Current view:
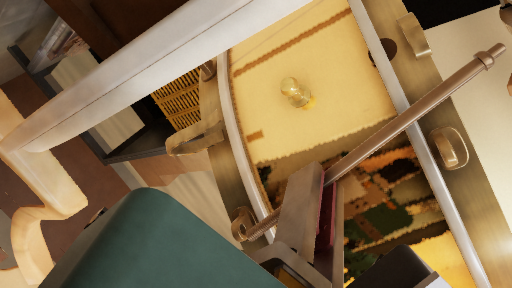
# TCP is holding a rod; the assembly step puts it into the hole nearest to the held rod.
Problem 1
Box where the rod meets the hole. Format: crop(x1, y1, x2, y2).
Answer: crop(220, 188, 320, 288)
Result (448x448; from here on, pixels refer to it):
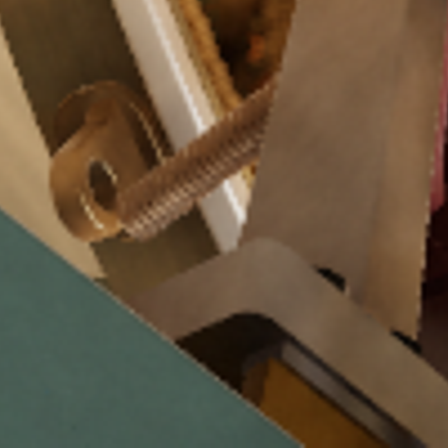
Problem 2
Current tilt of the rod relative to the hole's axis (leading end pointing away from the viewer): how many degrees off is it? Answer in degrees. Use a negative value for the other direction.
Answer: 2
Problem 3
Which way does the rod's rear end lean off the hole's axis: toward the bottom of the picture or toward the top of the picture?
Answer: Up
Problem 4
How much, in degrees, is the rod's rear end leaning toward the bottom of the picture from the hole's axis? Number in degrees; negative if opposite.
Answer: -15
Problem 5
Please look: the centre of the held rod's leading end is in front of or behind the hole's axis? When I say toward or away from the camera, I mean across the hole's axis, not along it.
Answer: In front
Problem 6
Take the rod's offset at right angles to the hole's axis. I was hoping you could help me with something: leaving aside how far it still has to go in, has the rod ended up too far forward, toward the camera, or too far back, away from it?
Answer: forward
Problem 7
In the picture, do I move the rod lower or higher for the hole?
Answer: Move it higher in the picture.
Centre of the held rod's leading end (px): (128, 221)
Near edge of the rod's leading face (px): (116, 226)
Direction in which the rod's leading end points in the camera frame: [-0.72, 0.62, 0.33]
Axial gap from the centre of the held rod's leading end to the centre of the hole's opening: 6.2 mm
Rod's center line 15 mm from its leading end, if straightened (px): (235, 182)
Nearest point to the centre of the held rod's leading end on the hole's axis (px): (145, 170)
